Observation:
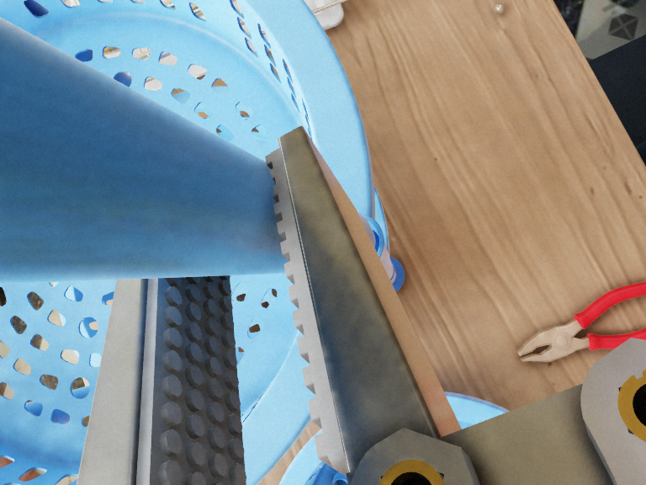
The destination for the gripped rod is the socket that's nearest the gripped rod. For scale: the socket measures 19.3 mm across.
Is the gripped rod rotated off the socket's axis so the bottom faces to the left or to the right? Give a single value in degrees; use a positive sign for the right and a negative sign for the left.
6
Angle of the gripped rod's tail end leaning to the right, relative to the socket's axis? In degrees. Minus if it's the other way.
-6
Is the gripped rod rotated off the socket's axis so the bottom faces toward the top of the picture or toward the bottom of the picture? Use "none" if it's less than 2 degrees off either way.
Up
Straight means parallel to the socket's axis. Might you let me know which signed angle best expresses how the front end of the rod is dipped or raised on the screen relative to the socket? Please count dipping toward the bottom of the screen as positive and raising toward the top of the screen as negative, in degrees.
-3°
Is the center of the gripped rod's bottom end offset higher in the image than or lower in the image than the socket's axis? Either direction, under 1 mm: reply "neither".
neither
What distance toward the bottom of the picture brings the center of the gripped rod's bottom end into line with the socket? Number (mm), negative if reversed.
-0.4
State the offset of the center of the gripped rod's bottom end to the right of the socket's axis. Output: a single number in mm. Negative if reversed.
0.1
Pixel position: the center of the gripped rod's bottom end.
(352, 242)
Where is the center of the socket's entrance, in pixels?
(353, 241)
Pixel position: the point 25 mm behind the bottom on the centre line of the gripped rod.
(337, 238)
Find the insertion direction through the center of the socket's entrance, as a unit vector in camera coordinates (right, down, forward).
[0.15, 0.10, 0.98]
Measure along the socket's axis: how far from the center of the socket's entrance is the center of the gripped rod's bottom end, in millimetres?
Hard to tell from nearly end-on: about 0 to 20 mm. A side view would settle it.
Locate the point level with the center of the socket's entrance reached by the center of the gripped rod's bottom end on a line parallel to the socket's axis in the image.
(353, 243)
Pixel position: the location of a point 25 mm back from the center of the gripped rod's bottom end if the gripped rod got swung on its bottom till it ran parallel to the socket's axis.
(345, 234)
